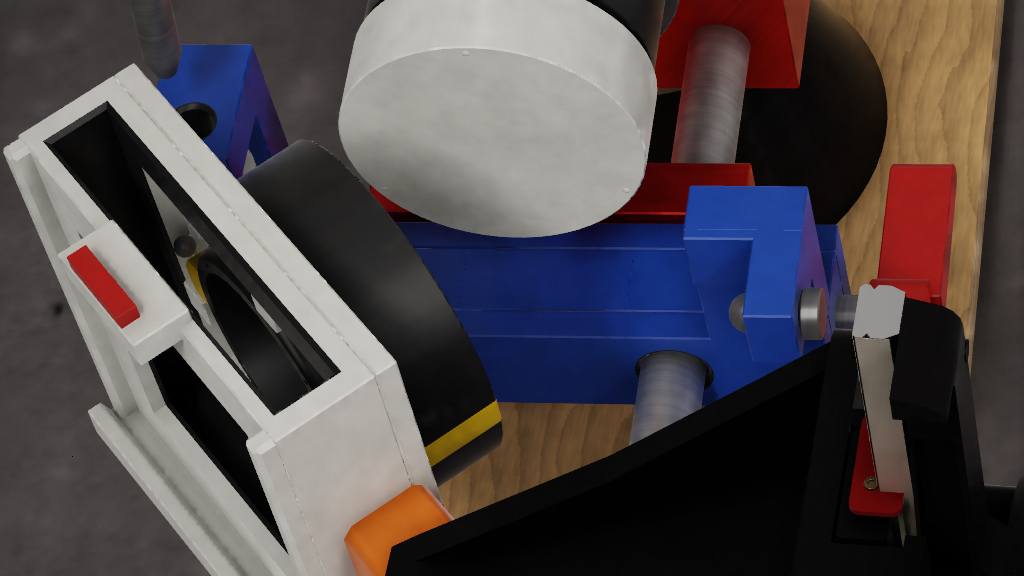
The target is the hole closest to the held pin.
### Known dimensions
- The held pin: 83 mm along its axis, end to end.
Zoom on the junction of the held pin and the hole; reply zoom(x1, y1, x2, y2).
zoom(50, 0, 260, 210)
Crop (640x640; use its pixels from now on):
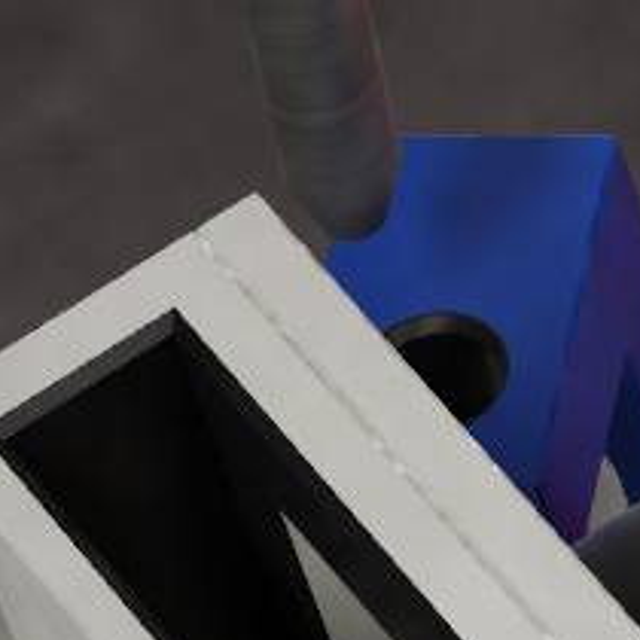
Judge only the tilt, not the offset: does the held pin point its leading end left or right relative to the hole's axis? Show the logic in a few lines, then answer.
Leading end at (353, 215)
10 mm back along its center line: (328, 105)
If it were straight, that would be at (310, 104)
The difference has a component of 15.8 px right
At about 17.74 px/mm, that's 15.8 / 17.74 = 0.9 mm
Its upper end leans asin(0.9 / 10) = 5° that way, so its leading end points left
Answer: Left
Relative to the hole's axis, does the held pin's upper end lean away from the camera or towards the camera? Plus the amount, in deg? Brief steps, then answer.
If it were straight, the held pin would be seen about 42° from end-on
It's seen about 40° from end-on
Its upper end leans 42 - 40 = 2° towards the camera, so its leading end points away from the camera
Answer: Towards, 2°
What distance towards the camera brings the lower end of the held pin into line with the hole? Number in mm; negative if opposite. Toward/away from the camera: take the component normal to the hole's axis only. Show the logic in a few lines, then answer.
Leading end at (353, 215), hole at (430, 376)
Gap along the axis ≈ 11.9 mm
Pushed straight in, it lands at (402, 345)
Its miss has a component of 38.6 px away from the camera
Scale that way ≈ 13.0 px/mm
Offset = 38.6 / 13.0 = 3.0 mm
Answer: 3.0
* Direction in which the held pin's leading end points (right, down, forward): [0.07, 0.58, 0.81]
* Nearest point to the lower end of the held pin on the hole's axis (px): (381, 246)
